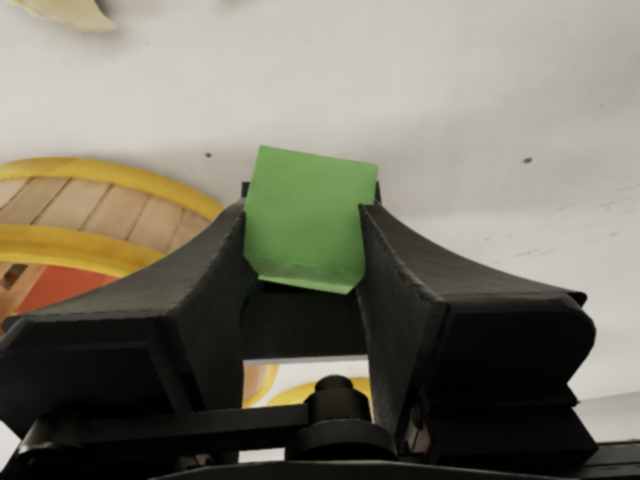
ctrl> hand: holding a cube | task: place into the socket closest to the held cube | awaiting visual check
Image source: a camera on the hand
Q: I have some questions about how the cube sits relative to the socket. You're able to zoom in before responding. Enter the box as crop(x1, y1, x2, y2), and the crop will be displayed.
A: crop(220, 150, 430, 360)
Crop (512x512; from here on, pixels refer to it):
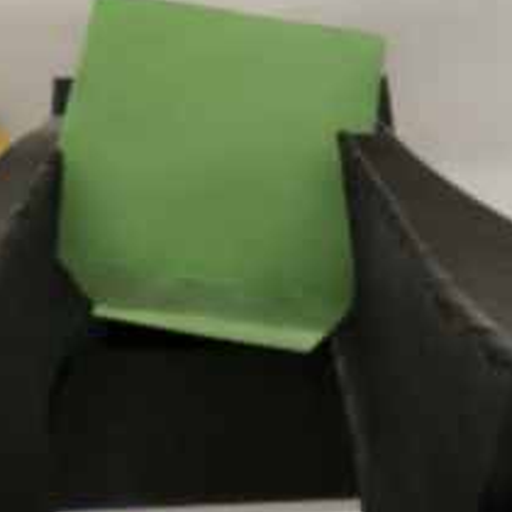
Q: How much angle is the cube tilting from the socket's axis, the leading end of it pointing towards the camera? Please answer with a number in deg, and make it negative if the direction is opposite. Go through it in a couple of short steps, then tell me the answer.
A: If it were straight, the cube would be seen about 23° from end-on
It's seen about 17° from end-on
Its rear end leans 23 - 17 = 6° towards the camera, so its leading end points away from the camera
Answer: -6
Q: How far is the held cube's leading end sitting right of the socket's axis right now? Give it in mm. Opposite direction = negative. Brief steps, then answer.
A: Leading end at (211, 224), socket at (223, 230)
Gap along the axis ≈ 1.9 mm
Pushed straight in, it lands at (211, 229)
Its miss has a component of 12.0 px left
Scale that way ≈ 6.47 px/mm
Offset = 12.0 / 6.47 = 1.9 mm
Answer: -1.9
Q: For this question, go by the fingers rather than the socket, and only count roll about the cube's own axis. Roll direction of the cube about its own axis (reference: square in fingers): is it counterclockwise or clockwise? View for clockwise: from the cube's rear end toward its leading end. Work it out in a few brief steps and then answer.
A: Across its leading end, its midline runs from (97, 205) to (325, 242)
Square in the fingers, that would run from (95, 226) to (325, 221)
So it's rolled about 11° clockwise
Answer: Clockwise
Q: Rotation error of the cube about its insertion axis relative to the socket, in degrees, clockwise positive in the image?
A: +11
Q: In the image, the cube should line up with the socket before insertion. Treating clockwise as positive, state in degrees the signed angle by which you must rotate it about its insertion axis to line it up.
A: -11°
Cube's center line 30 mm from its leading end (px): (211, 148)
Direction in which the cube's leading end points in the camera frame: [-0.04, 0.30, 0.95]
